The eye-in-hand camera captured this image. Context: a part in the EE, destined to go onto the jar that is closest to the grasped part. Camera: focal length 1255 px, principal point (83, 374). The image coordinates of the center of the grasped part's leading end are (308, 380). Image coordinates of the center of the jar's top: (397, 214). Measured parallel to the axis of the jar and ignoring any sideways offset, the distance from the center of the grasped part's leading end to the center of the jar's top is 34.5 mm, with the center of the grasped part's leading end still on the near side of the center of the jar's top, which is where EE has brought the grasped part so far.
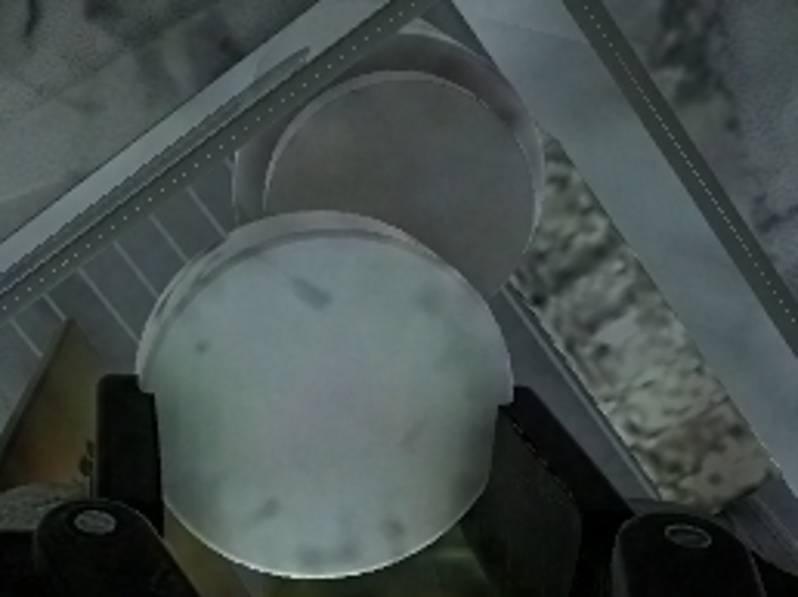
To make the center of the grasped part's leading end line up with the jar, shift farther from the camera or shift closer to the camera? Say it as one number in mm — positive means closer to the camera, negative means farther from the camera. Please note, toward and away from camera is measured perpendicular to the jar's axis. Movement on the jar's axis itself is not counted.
10
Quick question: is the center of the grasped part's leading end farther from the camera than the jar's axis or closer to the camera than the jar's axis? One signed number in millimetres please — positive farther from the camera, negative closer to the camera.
10
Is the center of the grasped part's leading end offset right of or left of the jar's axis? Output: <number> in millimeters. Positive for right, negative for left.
-18
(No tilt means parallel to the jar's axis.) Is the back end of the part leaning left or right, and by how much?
Right, 7°
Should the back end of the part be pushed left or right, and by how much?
Left, 7°
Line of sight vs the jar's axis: 14°
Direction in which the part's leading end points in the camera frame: [0.01, -0.29, 0.96]
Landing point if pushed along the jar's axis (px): (299, 305)
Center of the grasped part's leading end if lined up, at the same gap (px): (425, 273)
